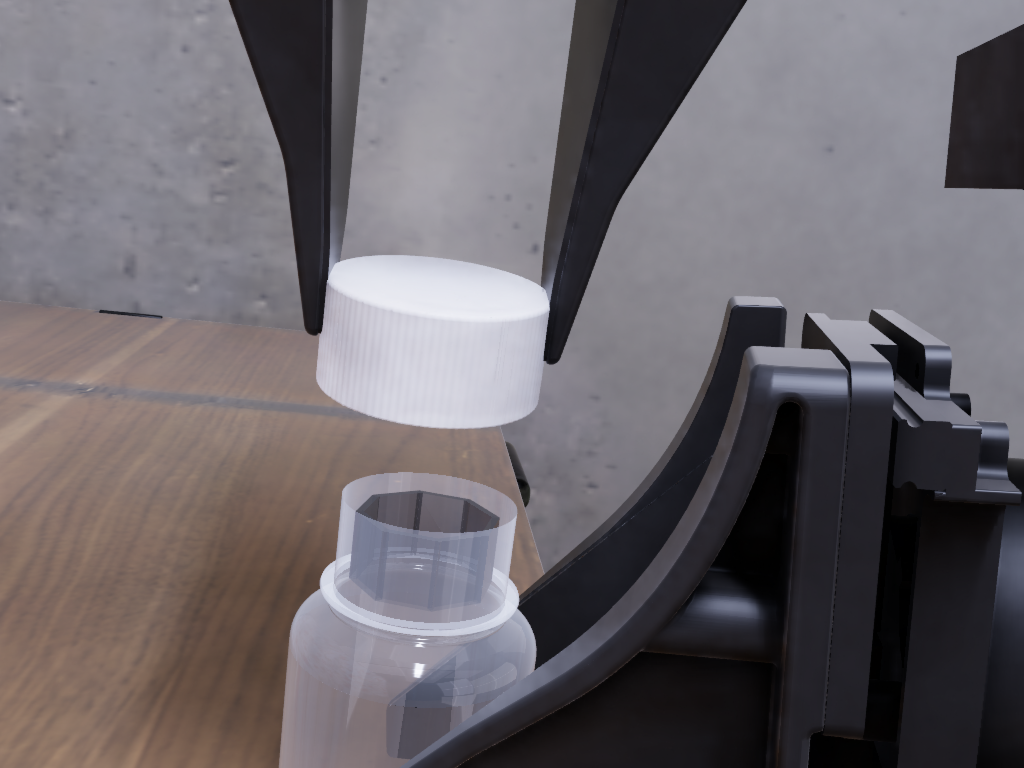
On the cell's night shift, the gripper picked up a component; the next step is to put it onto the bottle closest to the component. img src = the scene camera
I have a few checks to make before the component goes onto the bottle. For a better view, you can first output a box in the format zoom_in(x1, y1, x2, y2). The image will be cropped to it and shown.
zoom_in(220, 140, 700, 620)
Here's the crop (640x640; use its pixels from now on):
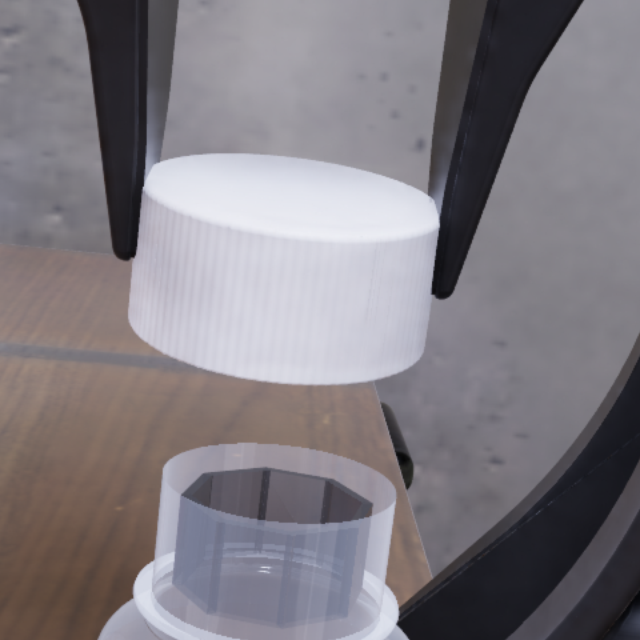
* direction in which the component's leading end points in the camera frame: [-0.14, 0.94, 0.33]
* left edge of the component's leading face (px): (129,310)
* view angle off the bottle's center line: 71°
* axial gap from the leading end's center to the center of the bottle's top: 25.9 mm
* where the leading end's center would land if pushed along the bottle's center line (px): (257,523)

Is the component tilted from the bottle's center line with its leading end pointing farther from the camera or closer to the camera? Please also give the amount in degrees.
7° farther
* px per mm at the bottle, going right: 7.4
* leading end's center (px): (277,328)

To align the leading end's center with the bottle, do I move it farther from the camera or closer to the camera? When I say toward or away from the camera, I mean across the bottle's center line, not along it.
farther

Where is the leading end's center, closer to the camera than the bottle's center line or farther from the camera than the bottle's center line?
closer

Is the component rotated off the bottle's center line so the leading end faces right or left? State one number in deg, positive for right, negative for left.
-1
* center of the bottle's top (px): (277,498)
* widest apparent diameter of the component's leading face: 297 px
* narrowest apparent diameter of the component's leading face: 101 px
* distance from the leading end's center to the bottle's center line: 10.4 mm
